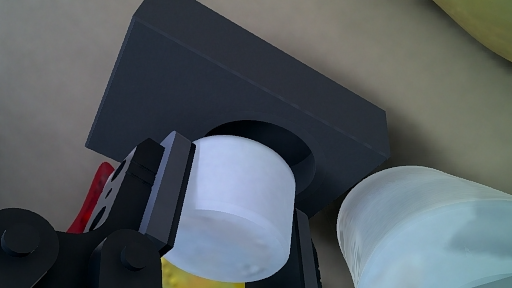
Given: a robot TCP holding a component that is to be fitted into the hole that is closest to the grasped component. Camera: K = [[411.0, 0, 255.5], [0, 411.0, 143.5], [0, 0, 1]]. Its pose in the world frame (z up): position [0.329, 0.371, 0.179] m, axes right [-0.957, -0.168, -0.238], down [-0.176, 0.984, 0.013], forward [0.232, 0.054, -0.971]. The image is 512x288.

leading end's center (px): [234, 178]
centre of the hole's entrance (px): [255, 164]
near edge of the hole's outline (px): [265, 121]
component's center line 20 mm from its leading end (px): [220, 234]
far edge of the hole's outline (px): [246, 199]
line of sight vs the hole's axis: 48.7°
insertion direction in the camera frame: [0.14, -0.70, 0.70]
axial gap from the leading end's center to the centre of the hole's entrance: 9 mm
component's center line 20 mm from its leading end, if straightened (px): [220, 234]
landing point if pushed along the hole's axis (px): [239, 157]
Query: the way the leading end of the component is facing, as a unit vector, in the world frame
[0.15, -0.68, -0.72]
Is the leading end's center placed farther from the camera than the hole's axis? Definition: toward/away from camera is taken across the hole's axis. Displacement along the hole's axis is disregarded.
no
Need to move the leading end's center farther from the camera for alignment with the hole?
yes
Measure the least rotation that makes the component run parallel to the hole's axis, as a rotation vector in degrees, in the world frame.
[0, 0, 0]
